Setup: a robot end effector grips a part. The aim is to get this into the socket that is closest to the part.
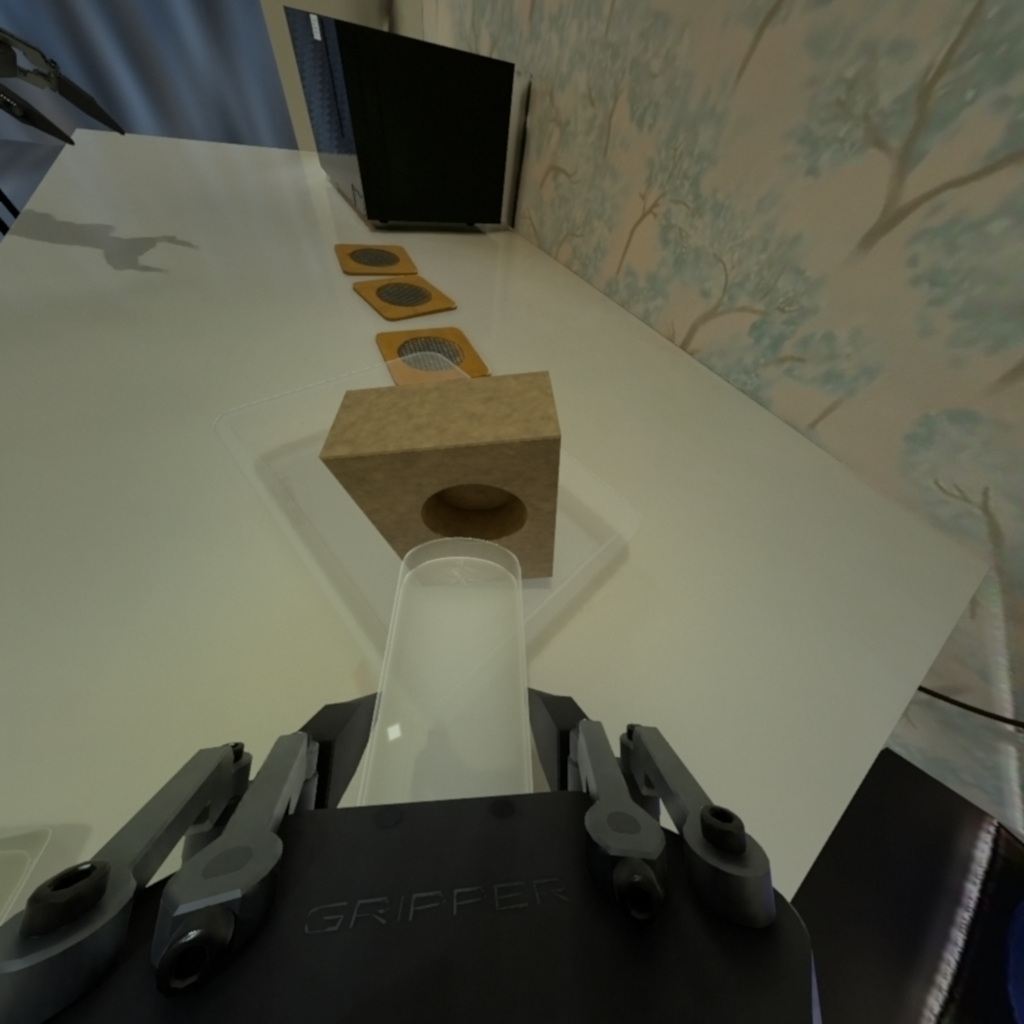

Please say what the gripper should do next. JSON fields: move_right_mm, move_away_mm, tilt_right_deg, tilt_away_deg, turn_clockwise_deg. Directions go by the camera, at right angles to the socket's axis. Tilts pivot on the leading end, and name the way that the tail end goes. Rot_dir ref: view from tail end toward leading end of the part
{"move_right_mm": 6.3, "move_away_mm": 8.7, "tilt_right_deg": 1, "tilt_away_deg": 1, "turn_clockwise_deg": 0}
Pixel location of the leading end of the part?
(462, 564)
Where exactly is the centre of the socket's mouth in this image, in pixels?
(475, 517)
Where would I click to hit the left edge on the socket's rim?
(421, 516)
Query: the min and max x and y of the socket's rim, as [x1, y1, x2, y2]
[421, 484, 527, 543]
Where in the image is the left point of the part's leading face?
(406, 563)
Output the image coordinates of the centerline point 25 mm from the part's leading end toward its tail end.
(460, 610)
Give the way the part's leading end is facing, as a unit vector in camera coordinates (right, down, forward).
[-0.04, -0.81, 0.58]
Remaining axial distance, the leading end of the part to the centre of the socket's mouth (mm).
36.5 mm
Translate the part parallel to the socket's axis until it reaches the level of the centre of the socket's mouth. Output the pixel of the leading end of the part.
(465, 509)
